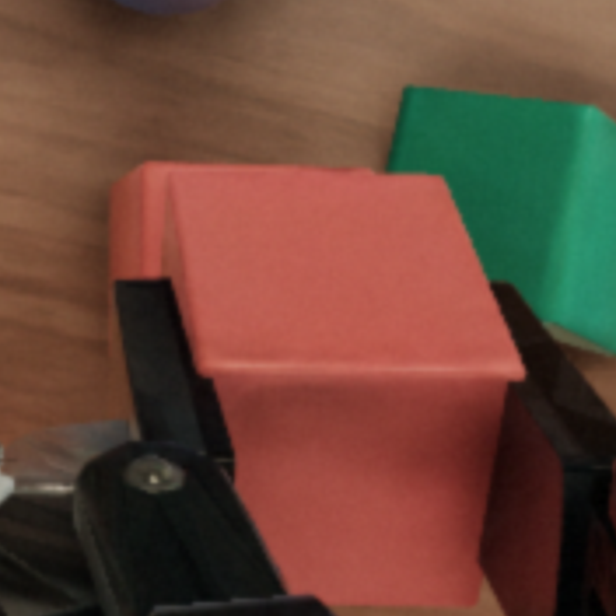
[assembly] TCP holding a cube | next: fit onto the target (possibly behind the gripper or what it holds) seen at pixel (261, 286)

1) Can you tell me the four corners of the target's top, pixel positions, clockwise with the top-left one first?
(140, 159), (375, 165), (386, 417), (141, 412)
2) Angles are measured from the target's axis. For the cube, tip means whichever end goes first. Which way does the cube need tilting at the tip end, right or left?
Left
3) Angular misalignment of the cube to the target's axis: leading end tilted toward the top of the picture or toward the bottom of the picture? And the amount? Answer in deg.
40.5 degrees up
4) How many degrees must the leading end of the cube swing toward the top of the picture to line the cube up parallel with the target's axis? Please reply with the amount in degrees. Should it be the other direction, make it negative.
-40.5
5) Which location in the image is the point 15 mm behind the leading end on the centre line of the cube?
(315, 381)
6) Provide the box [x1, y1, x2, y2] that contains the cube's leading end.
[149, 166, 444, 391]
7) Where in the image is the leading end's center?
(291, 283)
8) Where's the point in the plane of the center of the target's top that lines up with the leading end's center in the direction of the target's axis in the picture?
(246, 288)
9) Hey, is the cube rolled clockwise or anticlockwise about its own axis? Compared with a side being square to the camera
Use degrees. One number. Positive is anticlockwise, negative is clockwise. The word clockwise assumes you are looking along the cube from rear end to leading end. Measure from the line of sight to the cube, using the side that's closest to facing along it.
-16.4
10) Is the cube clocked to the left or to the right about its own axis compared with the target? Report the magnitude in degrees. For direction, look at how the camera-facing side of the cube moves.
1.3 degrees left
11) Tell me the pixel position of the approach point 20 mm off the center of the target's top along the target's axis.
(301, 281)
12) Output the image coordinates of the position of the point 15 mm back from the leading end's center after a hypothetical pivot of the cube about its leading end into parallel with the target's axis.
(327, 279)
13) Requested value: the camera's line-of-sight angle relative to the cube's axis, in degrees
40.0
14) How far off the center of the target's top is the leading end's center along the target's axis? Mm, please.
Can't tell exactly when looking along the axis: roughly 19 to 40 mm. A side view would help.
